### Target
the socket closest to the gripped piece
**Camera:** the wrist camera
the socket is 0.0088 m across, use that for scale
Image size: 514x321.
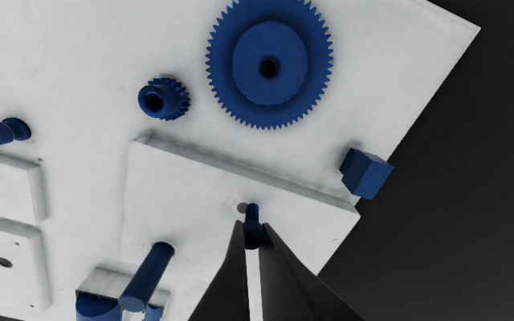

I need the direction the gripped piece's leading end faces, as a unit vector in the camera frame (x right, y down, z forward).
[0.01, -0.33, 0.94]
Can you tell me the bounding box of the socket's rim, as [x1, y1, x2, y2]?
[236, 202, 250, 213]
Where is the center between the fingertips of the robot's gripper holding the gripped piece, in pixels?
[249, 225]
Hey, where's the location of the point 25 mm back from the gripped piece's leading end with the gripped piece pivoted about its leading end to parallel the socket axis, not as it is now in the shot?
[250, 238]
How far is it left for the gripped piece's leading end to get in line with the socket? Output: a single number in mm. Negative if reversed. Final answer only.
6
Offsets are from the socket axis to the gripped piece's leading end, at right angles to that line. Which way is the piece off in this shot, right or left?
It's off to the right.
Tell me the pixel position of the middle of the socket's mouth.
[243, 208]
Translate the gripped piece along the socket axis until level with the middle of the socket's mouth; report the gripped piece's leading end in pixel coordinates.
[252, 206]
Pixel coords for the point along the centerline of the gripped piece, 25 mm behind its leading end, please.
[250, 235]
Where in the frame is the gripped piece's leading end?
[252, 208]
